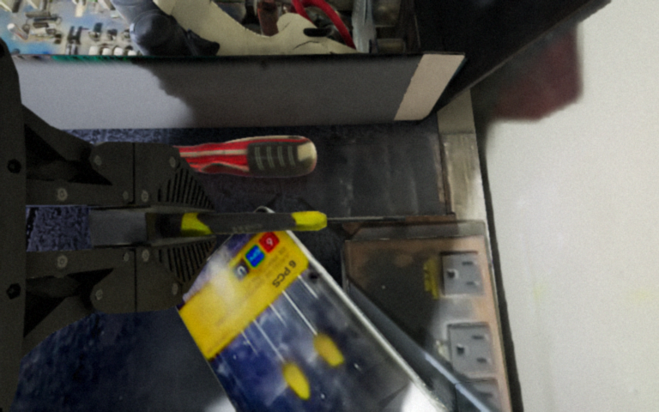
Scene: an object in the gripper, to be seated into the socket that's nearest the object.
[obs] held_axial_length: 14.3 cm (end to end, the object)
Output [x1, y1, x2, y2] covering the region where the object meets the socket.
[120, 180, 240, 300]
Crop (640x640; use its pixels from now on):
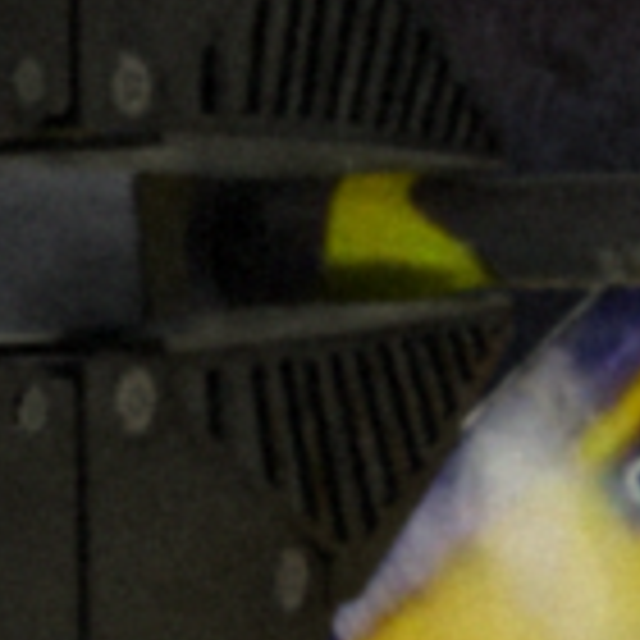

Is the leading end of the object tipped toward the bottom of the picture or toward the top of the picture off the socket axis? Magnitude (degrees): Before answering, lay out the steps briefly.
Leading end at (236, 242)
30 mm back along its center line: (513, 234)
If it were straight, that would be at (513, 231)
The difference has a component of 3.1 px toward the bottom of the picture
At about 9.02 px/mm, that's 3.1 / 9.02 = 0.3 mm
Its back end leans asin(0.3 / 30) = 1° that way, so its leading end points toward the top of the picture
Answer: 1 degree up

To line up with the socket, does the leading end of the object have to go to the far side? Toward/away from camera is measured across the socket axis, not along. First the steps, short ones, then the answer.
Leading end at (236, 242), socket at (220, 240)
Gap along the axis ≈ 0.6 mm
Pushed straight in, it lands at (231, 242)
Its miss has a component of 10.8 px to the far side
Scale that way ≈ 4.05 px/mm
Offset = 10.8 / 4.05 = 2.7 mm
Answer: no
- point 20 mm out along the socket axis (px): (408, 233)
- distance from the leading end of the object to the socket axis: 2.7 mm
